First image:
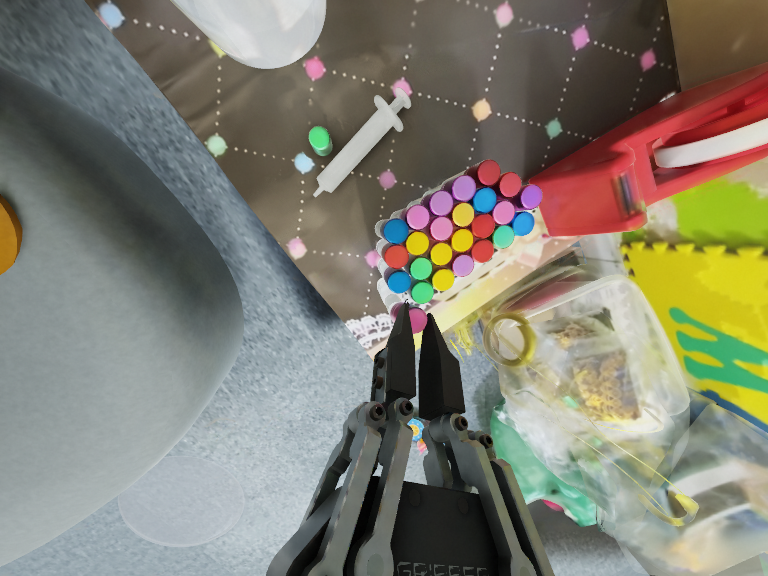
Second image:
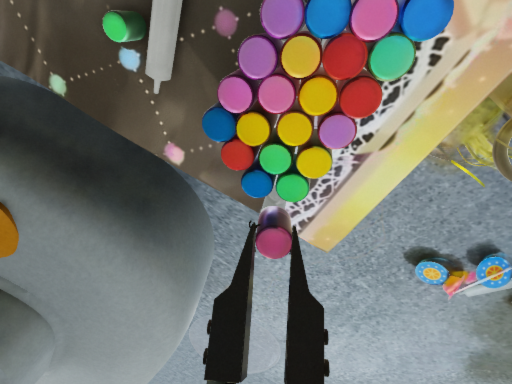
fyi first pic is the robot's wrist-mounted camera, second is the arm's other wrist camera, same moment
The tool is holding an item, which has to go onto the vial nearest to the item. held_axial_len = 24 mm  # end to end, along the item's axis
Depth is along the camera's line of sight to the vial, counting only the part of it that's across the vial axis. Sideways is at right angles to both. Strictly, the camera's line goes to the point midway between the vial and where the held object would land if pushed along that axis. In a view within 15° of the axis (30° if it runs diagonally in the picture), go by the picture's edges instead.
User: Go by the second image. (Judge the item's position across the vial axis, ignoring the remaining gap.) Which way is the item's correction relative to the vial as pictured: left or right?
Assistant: Left

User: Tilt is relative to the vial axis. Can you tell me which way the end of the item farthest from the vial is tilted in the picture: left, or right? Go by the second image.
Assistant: Right

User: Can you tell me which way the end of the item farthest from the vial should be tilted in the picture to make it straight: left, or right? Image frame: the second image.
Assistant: Left

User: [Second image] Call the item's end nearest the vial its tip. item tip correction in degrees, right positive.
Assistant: 4

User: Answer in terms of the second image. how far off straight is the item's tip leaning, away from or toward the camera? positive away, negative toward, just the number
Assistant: +12°

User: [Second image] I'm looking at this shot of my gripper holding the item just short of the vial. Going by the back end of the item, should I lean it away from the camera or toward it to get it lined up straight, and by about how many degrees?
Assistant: Away from the camera, 12°

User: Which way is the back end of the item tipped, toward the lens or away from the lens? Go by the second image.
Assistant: Toward the lens
